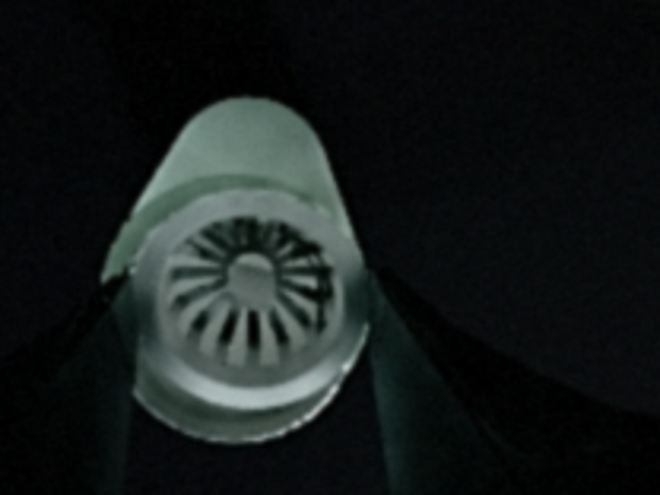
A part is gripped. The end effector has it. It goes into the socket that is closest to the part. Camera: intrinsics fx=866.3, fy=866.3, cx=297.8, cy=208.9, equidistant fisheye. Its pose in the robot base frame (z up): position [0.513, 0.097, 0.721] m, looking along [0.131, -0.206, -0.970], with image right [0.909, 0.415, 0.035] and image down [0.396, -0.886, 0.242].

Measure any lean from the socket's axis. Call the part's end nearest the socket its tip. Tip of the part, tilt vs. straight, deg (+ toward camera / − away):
4.1°
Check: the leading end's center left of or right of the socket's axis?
right
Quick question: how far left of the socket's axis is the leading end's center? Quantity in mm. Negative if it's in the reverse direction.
-3
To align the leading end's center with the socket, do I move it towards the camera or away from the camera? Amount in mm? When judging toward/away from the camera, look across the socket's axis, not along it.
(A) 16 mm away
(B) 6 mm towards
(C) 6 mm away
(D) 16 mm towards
A
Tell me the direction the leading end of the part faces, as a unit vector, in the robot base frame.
[-0.02, 0.07, -1.00]
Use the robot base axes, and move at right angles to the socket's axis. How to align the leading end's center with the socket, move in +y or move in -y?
-y
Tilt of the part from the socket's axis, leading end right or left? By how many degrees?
right, 0.2°
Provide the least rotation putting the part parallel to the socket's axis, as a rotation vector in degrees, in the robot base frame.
[-4, -1, 0]
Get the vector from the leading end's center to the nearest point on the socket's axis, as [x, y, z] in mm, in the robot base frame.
[2.3, -15.9, 0.0]
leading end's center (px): (252, 269)
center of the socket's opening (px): (231, 336)
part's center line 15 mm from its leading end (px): (250, 301)
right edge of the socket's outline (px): (348, 345)
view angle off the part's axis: 22.1°
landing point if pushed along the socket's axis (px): (252, 264)
